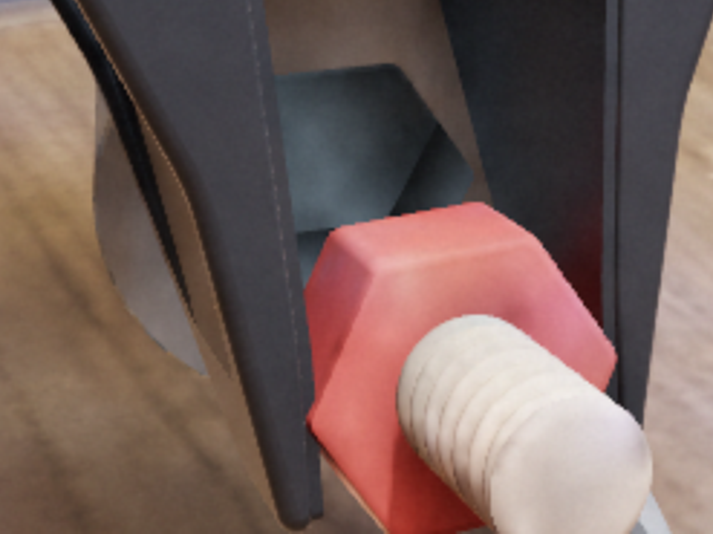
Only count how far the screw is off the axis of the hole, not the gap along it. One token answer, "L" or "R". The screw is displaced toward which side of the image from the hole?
R

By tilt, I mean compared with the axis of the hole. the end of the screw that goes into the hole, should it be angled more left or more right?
right

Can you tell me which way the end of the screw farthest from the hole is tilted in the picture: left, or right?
Right

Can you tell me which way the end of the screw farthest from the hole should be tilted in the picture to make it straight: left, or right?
Left

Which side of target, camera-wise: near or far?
Far.

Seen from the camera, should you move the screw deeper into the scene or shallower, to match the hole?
Shallower

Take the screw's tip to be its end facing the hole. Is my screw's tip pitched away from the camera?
Yes.

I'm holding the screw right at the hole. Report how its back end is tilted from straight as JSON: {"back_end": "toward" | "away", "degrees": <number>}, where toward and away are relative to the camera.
{"back_end": "toward", "degrees": 4.3}

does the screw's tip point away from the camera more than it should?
yes
